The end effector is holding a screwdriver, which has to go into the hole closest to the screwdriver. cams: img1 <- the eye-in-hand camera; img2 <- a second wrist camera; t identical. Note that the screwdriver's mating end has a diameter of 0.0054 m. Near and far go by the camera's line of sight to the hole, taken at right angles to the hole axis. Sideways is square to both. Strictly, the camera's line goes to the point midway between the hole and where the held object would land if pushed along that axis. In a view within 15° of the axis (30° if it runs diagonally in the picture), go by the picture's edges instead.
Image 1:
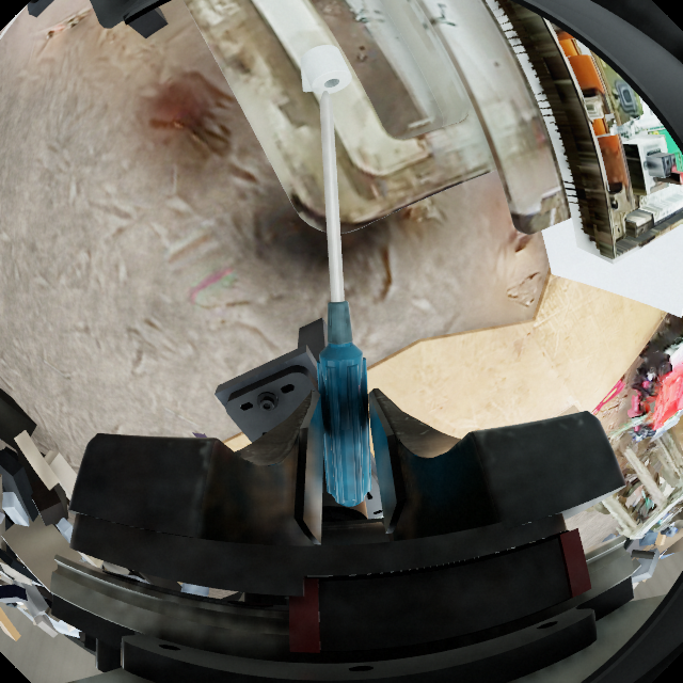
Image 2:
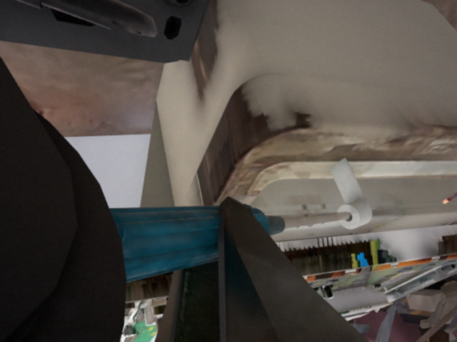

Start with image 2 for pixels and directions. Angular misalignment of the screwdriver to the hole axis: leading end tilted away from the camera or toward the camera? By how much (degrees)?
14.9° away

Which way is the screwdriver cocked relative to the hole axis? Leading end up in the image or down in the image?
down

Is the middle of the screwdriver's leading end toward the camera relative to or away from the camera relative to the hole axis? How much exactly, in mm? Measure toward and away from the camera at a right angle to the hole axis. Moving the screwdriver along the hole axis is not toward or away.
3.9 mm toward

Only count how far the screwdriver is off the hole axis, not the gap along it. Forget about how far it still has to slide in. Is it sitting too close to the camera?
Yes

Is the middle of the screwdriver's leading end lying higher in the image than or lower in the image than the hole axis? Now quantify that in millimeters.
0.9 mm higher
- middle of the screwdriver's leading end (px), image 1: (325, 90)
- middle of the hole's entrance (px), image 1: (331, 83)
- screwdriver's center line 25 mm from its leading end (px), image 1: (328, 139)
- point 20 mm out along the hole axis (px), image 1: (346, 117)
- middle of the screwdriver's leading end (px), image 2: (349, 215)
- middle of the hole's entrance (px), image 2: (347, 216)
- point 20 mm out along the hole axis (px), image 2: (331, 222)
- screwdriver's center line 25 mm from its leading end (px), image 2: (334, 216)
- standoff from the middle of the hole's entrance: 3.2 mm
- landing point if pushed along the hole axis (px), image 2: (351, 214)
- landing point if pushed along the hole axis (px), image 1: (323, 85)
